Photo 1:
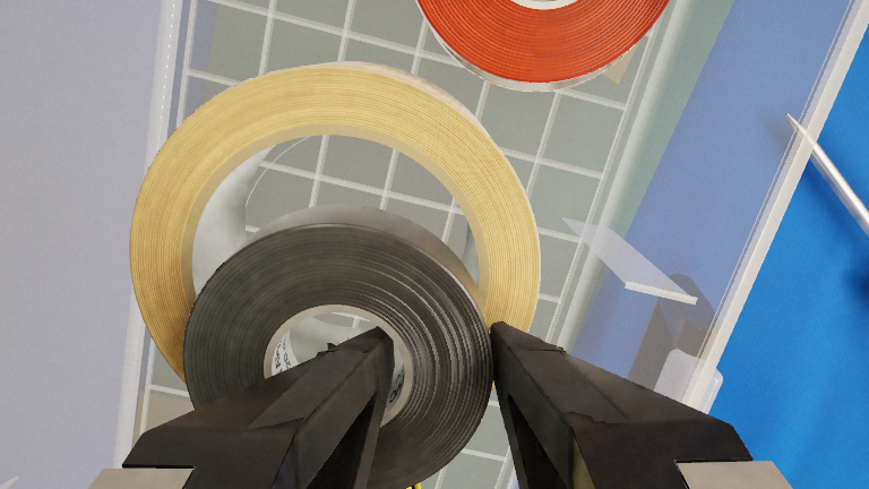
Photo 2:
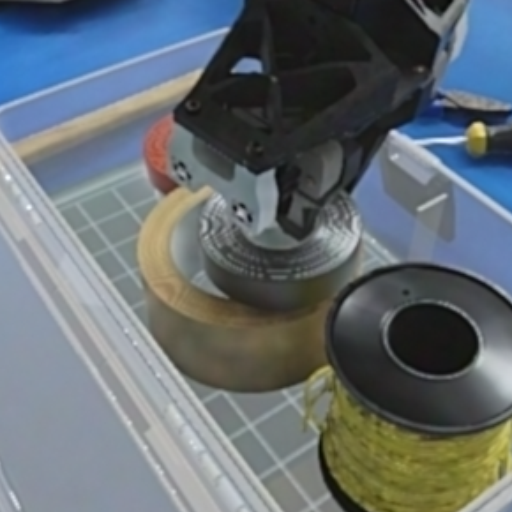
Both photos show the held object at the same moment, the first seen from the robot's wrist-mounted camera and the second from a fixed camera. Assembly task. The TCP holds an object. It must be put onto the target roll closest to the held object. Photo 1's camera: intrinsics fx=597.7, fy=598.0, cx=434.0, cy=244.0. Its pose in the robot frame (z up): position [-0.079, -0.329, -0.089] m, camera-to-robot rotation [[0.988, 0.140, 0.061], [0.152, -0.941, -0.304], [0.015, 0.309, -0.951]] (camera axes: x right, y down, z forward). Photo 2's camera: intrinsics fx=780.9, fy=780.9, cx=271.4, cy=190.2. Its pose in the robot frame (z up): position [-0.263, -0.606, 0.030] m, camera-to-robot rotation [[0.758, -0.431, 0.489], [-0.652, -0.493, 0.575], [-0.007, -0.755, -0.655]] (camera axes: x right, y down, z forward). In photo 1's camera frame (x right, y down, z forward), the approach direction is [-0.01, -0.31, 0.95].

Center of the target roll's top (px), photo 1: x=336, y=278
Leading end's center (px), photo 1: x=348, y=338
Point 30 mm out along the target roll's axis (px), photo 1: x=317, y=328
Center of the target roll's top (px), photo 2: x=250, y=239
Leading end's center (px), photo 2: x=280, y=250
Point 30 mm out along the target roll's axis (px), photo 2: x=248, y=193
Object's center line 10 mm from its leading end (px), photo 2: x=280, y=235
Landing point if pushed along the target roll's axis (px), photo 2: x=280, y=252
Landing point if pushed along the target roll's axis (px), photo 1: x=349, y=335
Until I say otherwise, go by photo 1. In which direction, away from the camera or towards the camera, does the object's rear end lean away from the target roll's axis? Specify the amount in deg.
0°
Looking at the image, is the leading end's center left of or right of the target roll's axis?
Right
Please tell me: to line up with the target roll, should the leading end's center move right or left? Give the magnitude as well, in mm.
8.0 mm left
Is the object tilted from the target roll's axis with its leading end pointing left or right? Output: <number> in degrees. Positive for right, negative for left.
1
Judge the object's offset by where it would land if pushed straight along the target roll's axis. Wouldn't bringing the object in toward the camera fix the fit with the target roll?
Yes
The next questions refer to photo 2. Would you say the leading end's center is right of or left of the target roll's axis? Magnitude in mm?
14.4 mm right
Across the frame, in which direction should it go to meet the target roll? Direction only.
left
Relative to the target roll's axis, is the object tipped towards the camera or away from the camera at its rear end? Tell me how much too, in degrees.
0°
